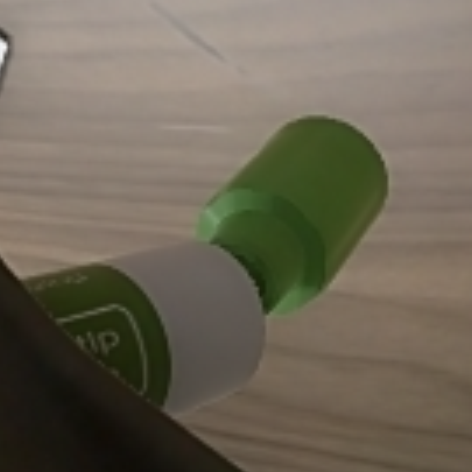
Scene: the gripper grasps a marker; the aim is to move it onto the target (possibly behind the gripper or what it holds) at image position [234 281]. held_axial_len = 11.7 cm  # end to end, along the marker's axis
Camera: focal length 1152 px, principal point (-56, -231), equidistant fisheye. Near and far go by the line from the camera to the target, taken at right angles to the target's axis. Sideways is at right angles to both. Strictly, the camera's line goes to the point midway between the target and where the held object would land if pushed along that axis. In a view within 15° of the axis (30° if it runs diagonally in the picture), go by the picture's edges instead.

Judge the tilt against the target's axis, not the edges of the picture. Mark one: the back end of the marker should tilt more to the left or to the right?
right

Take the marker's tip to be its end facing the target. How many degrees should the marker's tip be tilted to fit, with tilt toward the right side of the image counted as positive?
-20°

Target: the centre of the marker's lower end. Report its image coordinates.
(203, 318)

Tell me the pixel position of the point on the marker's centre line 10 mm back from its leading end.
(134, 341)

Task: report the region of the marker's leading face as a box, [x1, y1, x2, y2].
[143, 238, 268, 396]

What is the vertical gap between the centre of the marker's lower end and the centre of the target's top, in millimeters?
7.7

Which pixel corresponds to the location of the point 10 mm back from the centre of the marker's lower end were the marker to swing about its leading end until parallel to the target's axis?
(156, 368)

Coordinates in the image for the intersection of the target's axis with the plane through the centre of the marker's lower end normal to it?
(202, 317)

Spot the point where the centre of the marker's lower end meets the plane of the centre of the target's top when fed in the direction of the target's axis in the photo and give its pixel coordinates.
(235, 282)

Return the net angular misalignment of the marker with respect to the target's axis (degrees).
20
